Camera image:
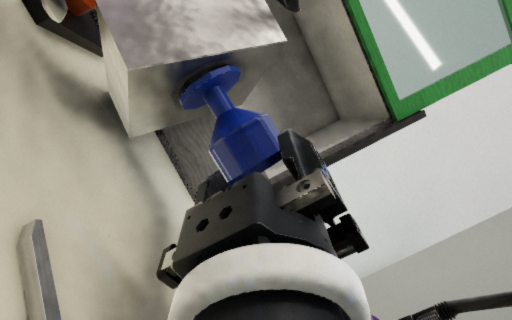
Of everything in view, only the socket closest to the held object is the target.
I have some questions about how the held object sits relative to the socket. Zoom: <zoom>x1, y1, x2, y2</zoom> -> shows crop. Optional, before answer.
<zoom>110, 50, 320, 260</zoom>
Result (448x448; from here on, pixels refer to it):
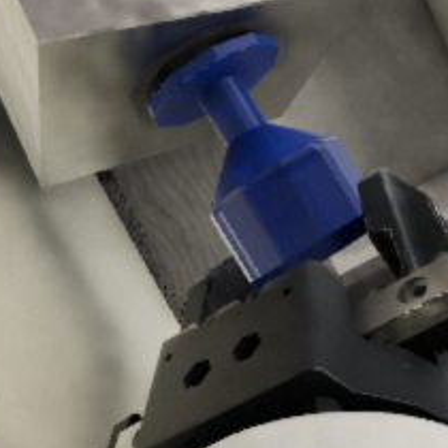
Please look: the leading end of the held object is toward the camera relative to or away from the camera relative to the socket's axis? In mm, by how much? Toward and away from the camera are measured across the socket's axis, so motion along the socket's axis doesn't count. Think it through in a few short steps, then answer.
Leading end at (211,77), socket at (211,75)
Gap along the axis ≈ 4.6 mm
Pushed straight in, it lands at (204,64)
Its miss has a component of 12.5 px toward the camera
Scale that way ≈ 1.44 px/mm
Offset = 12.5 / 1.44 = 8.7 mm
=> 8.7 mm toward
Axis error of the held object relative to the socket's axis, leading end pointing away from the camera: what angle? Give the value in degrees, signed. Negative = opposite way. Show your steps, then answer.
If it were straight, the held object would be seen about 66° from end-on
It's seen about 72° from end-on
Its back end leans 72 - 66 = 6° away from the camera, so its leading end points toward the camera
=> -6
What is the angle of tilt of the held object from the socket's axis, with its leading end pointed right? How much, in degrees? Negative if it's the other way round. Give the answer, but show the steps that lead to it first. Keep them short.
Leading end at (211,77)
50 mm back along its center line: (298,218)
If it were straight, that would be at (285,223)
The difference has a component of 14.2 px right
At about 3.37 px/mm, that's 14.2 / 3.37 = 4.2 mm
Its back end leans asin(4.2 / 50) = 5° that way, so its leading end points left
=> -5
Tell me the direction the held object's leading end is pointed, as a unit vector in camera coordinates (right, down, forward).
[-0.52, -0.85, 0.00]
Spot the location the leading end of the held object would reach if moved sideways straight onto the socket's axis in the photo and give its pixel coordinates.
(217,87)
